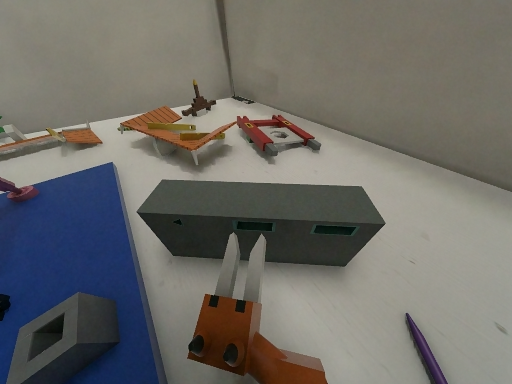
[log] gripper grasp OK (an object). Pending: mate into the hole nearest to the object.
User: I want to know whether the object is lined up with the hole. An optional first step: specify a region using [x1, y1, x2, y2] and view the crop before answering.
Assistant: [90, 124, 350, 384]
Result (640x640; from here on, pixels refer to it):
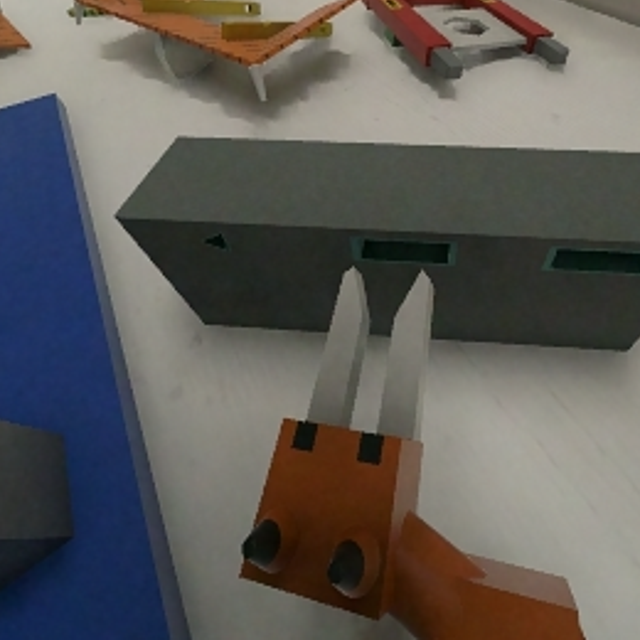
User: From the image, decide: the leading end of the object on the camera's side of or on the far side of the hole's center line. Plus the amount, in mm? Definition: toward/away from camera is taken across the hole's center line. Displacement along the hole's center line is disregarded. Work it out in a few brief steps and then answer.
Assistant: Leading end at (390, 272), hole at (403, 251)
Gap along the axis ≈ 11.7 mm
Pushed straight in, it lands at (394, 233)
Its miss has a component of 16.9 px towards the camera
Scale that way ≈ 2.17 px/mm
Offset = 16.9 / 2.17 = 7.8 mm
Answer: Camera's side, 7.8 mm
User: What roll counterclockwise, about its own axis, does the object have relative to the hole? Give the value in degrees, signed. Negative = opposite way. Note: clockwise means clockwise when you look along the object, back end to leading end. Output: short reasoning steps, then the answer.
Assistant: Across its leading end, its midline runs from (352, 270) to (430, 275)
Matched to the hole, that would run from (350, 267) to (431, 278)
So it's rolled about 11° counterclockwise
Answer: 11
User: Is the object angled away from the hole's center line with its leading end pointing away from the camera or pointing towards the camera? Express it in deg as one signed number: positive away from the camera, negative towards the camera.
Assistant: -12
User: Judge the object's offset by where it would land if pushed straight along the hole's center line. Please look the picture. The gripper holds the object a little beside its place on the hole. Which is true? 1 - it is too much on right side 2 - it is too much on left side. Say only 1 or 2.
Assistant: 2
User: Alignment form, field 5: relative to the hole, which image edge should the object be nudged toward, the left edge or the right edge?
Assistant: Right edge
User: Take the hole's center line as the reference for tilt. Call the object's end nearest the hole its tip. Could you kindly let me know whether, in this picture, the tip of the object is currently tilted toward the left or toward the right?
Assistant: The tip is tilted toward the right.
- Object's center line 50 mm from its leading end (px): (339, 560)
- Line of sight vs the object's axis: 71°
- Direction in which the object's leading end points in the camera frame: [0.14, -0.81, 0.57]
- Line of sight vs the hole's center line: 56°
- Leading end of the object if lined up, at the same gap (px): (400, 290)
